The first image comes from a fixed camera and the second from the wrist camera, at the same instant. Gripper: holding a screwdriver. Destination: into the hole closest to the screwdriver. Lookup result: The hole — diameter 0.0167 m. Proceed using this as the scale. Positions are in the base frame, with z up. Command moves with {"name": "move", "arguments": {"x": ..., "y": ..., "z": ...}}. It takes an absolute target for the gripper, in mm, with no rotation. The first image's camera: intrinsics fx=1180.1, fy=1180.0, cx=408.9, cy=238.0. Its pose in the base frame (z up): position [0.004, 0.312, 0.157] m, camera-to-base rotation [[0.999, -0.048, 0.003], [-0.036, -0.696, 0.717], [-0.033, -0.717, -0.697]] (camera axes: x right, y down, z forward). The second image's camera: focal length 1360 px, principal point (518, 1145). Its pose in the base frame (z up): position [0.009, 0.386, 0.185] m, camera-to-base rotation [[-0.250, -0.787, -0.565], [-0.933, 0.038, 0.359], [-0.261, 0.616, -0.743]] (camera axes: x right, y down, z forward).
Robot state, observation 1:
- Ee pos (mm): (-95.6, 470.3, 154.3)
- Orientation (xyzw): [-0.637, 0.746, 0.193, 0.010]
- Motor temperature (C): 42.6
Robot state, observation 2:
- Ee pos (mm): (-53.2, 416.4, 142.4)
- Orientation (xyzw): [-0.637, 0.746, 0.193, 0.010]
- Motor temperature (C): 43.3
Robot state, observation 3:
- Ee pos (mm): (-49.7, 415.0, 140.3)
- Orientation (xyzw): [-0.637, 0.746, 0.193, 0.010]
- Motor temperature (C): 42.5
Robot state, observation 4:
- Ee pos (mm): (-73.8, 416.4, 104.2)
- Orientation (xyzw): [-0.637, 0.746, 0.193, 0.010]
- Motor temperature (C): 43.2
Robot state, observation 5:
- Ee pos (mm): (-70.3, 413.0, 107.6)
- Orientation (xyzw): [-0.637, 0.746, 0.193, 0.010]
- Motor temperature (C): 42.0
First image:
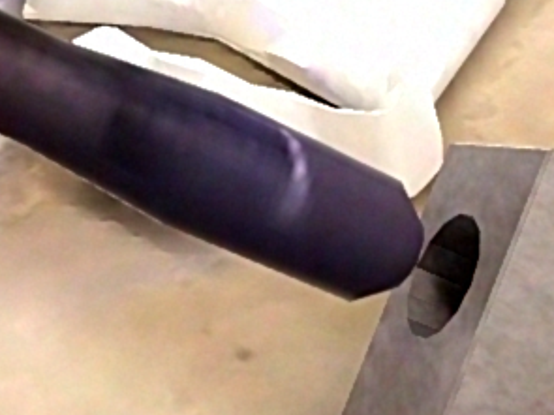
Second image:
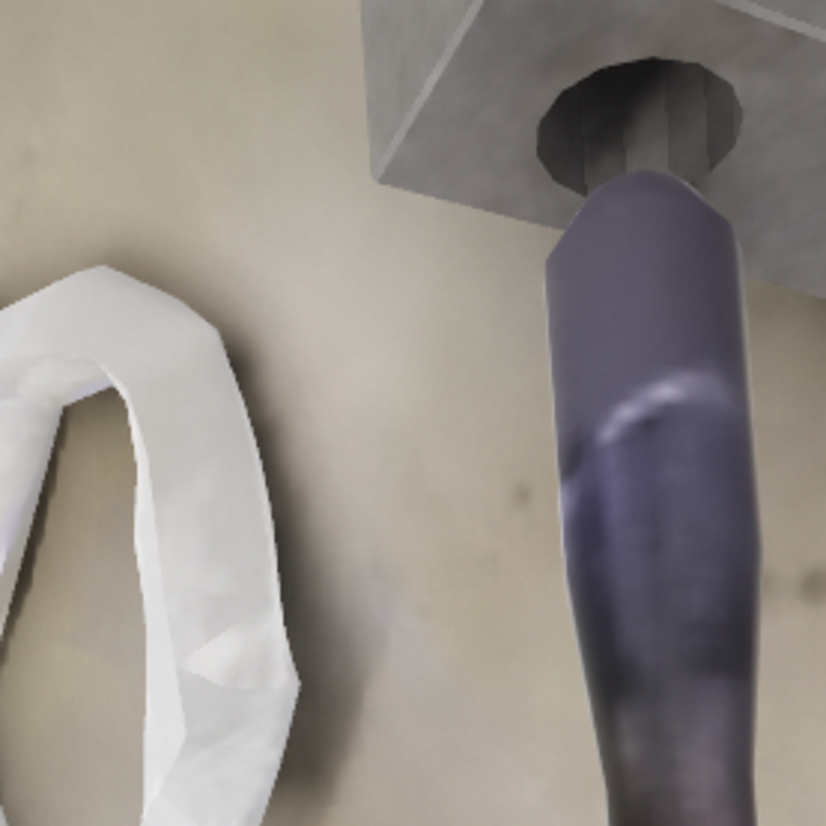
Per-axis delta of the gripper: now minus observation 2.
(-17.1, -3.4, -34.8)
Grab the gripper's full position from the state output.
(-70.3, 413.0, 107.6)
